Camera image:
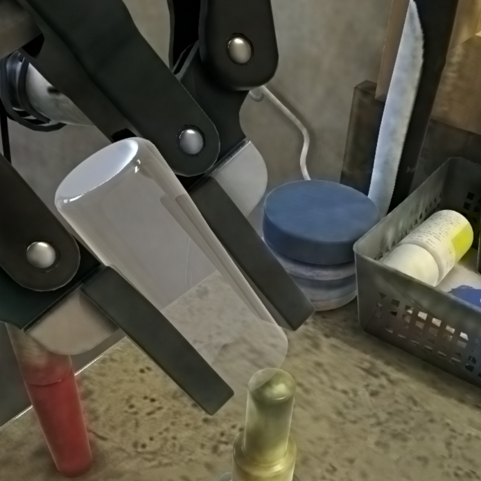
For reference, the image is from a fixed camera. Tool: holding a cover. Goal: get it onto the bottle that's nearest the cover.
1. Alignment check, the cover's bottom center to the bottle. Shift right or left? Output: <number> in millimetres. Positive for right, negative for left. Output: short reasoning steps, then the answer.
Bottom at (247, 358), bottle at (272, 383)
Gap along the axis ≈ 9.2 mm
Pushed straight on, it lands at (246, 384)
Its miss has a component of 25.7 px left
Scale that way ≈ 4.07 px/mm
Offset = 25.7 / 4.07 = 6.3 mm
=> 6.3
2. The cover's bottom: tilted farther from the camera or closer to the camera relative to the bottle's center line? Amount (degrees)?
1° farther
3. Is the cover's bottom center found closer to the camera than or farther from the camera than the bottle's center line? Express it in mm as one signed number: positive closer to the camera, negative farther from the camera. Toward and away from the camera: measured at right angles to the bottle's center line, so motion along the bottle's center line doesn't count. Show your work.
Bottom at (247, 358), bottle at (272, 383)
Gap along the axis ≈ 9.2 mm
Pushed straight on, it lands at (246, 384)
Its miss has a component of 2.4 px closer to the camera
Scale that way ≈ 3.04 px/mm
Offset = 2.4 / 3.04 = 0.8 mm
=> 0.8
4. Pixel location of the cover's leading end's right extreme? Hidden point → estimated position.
(288, 345)
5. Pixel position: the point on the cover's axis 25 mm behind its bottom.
(189, 284)
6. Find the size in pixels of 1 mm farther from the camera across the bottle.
3.0
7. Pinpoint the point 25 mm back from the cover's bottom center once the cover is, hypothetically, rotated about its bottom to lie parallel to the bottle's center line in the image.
(251, 275)
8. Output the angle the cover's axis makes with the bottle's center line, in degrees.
30
